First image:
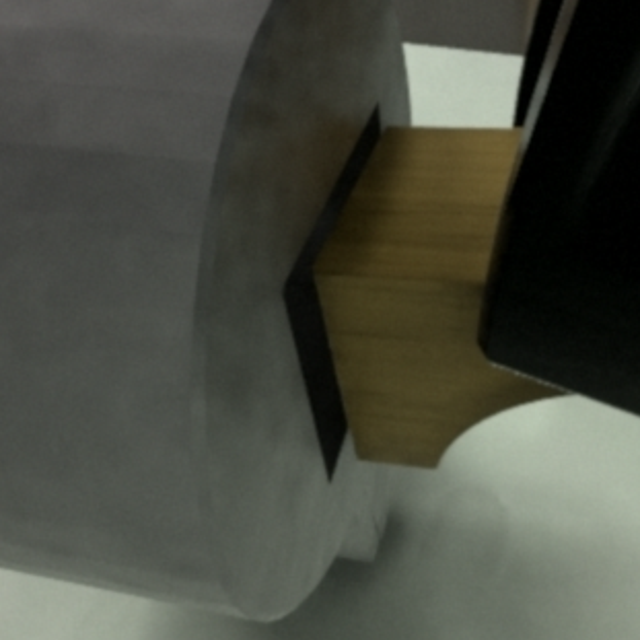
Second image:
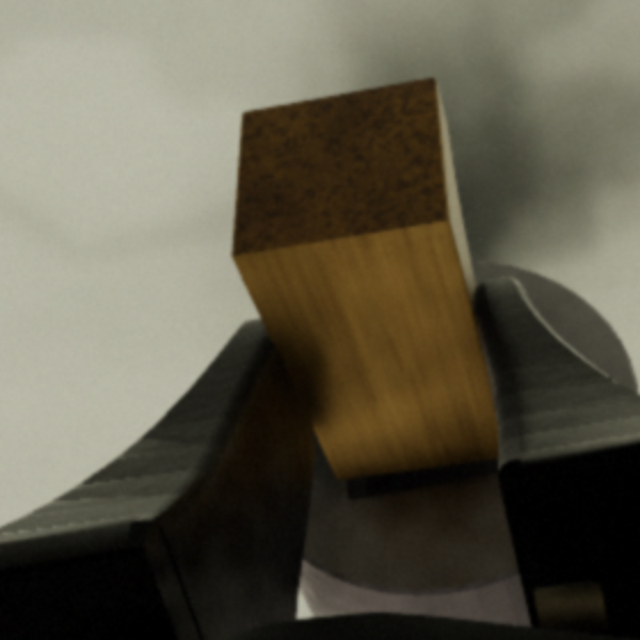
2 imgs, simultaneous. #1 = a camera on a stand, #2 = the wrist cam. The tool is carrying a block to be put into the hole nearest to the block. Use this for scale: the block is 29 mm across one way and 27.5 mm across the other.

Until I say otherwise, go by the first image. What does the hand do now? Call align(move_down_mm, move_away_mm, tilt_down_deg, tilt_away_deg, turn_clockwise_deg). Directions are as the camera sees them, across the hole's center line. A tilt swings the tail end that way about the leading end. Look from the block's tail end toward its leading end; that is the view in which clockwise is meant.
align(0.6, -2.8, 3, 2, -4)
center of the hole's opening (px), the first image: [354, 292]
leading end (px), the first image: [371, 289]
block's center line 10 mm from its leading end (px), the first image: [456, 295]
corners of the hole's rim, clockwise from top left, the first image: [378, 98], [392, 294], [329, 487], [281, 290]
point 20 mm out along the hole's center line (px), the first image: [533, 314]
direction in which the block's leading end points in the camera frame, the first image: [-0.98, -0.08, 0.18]
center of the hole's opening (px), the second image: [434, 406]
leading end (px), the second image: [418, 397]
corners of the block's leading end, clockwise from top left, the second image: [335, 343], [495, 319], [511, 456], [336, 480]
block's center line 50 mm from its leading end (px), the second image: [351, 202]
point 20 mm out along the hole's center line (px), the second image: [411, 331]
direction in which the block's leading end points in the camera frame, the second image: [0.23, 0.68, 0.70]
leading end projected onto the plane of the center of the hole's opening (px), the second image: [419, 401]
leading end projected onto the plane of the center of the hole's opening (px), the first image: [360, 288]
